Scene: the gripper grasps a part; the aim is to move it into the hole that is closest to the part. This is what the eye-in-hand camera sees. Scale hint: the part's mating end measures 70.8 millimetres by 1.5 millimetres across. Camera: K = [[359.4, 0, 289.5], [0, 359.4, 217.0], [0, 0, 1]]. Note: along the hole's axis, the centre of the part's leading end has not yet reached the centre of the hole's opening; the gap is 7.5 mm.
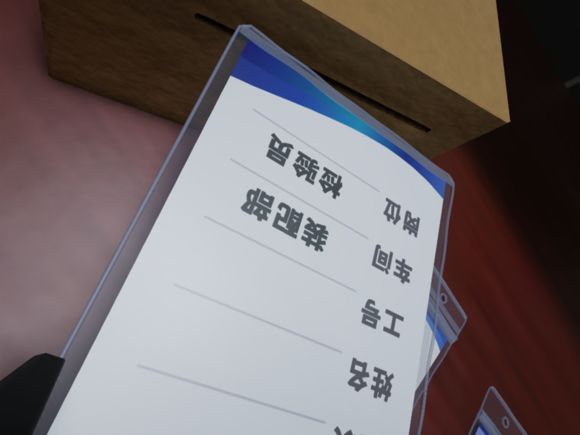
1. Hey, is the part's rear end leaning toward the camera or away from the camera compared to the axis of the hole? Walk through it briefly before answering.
If it were straight, the part would be seen about 54° from end-on
It's seen about 47° from end-on
Its rear end leans 54 - 47 = 7° toward the camera, so its leading end points away from the camera
Answer: toward
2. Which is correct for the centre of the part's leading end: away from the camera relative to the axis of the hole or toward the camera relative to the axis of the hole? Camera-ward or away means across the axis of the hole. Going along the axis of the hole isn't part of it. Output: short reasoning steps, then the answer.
Leading end at (363, 110), hole at (331, 82)
Gap along the axis ≈ 7.5 mm
Pushed straight in, it lands at (364, 85)
Its miss has a component of 2.9 px away from the camera
Scale that way ≈ 2.66 px/mm
Offset = 2.9 / 2.66 = 1.1 mm
Answer: away
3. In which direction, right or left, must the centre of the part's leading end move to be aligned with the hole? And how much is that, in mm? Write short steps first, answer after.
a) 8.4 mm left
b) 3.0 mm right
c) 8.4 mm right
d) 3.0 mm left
Leading end at (363, 110), hole at (331, 82)
Gap along the axis ≈ 7.5 mm
Pushed straight in, it lands at (364, 85)
Its miss has a component of 32.9 px right
Scale that way ≈ 3.91 px/mm
Offset = 32.9 / 3.91 = 8.4 mm
Answer: a
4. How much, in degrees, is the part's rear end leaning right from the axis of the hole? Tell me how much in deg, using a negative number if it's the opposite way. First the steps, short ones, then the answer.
Leading end at (363, 110)
50 mm back along its center line: (309, 301)
If it were straight, that would be at (355, 314)
The difference has a component of 46.6 px left
At about 5.04 px/mm, that's 46.6 / 5.04 = 9.2 mm
Its rear end leans asin(9.2 / 50) = 11° that way, so its leading end points right
Answer: -11
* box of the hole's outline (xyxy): [194, 16, 430, 130]
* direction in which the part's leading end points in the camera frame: [0.29, -0.87, 0.40]
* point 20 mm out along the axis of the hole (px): (326, 150)
